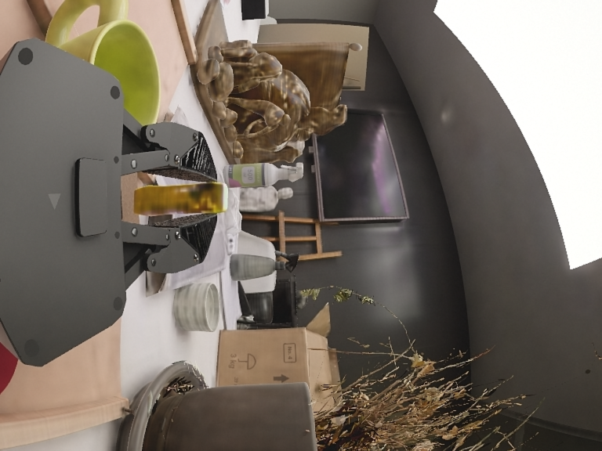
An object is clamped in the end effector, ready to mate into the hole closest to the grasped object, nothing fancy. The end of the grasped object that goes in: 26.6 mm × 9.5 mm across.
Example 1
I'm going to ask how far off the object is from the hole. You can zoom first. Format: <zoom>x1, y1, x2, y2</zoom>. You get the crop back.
<zoom>80, 140, 220, 280</zoom>
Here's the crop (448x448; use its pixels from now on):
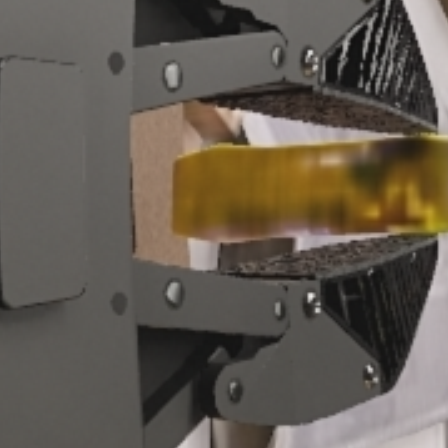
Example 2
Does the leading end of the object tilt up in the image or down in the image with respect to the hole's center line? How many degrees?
1° up
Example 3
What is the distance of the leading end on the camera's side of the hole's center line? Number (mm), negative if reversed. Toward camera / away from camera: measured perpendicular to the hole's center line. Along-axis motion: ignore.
-2
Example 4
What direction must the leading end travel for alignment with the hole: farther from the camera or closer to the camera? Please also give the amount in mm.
2 mm closer
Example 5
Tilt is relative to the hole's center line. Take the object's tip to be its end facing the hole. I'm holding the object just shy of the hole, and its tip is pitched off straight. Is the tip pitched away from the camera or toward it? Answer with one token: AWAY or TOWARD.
AWAY
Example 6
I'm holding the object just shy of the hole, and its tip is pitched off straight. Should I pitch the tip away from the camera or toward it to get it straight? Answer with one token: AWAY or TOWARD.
TOWARD
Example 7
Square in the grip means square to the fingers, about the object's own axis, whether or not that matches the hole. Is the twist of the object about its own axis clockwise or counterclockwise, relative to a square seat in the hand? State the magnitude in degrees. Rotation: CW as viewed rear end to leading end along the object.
5° clockwise
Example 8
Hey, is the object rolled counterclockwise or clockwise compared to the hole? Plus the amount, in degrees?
6° clockwise
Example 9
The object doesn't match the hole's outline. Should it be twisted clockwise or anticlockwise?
anticlockwise
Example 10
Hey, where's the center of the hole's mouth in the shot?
(120, 204)
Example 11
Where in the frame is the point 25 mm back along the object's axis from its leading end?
(243, 192)
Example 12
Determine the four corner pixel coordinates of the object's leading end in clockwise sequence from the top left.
(170, 155), (190, 159), (188, 236), (168, 236)
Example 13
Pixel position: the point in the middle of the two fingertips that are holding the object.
(422, 184)
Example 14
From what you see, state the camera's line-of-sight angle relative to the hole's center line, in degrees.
53
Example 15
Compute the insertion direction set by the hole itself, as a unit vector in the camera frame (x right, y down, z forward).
[-1.00, 0.04, -0.04]
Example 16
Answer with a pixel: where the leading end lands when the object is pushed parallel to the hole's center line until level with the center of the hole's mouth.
(123, 201)
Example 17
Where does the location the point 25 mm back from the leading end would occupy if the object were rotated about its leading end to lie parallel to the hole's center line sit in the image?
(252, 190)
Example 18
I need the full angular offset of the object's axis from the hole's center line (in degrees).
11
